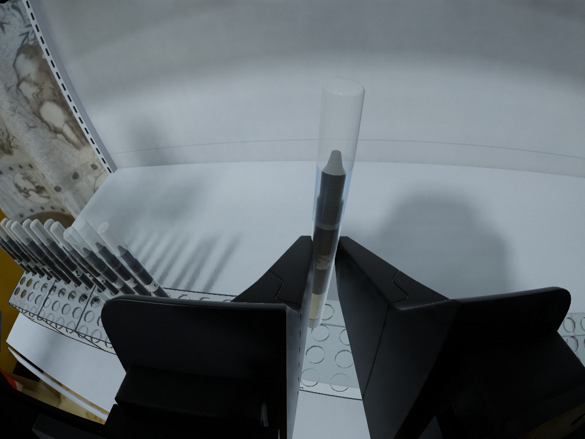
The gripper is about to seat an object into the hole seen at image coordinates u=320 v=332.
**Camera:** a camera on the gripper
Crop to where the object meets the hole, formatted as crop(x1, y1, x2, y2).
crop(260, 280, 360, 380)
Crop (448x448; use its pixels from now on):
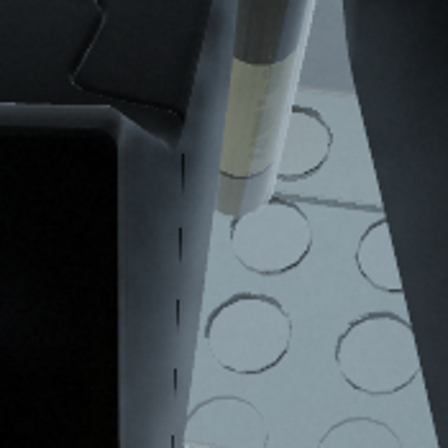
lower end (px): (234, 185)
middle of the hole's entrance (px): (270, 234)
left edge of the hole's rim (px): (231, 245)
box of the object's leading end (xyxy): [196, 150, 273, 220]
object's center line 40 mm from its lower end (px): (259, 32)
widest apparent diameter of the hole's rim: 80 px
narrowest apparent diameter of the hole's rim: 72 px
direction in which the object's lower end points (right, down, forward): [0.00, 0.66, 0.75]
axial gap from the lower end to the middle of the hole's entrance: 32.2 mm
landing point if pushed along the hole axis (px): (260, 270)
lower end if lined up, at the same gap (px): (246, 143)
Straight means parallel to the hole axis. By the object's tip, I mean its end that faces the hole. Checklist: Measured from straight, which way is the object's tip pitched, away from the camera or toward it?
The tip is pitched 3.5° away from the camera.
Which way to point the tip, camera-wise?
Toward the camera.
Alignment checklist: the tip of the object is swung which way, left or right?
left
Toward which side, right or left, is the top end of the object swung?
right
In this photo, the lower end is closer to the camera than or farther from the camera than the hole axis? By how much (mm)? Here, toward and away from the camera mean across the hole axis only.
closer, 5.2 mm
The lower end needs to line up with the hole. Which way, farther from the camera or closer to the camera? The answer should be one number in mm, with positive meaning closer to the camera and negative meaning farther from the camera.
-5.2
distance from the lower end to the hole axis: 5.9 mm
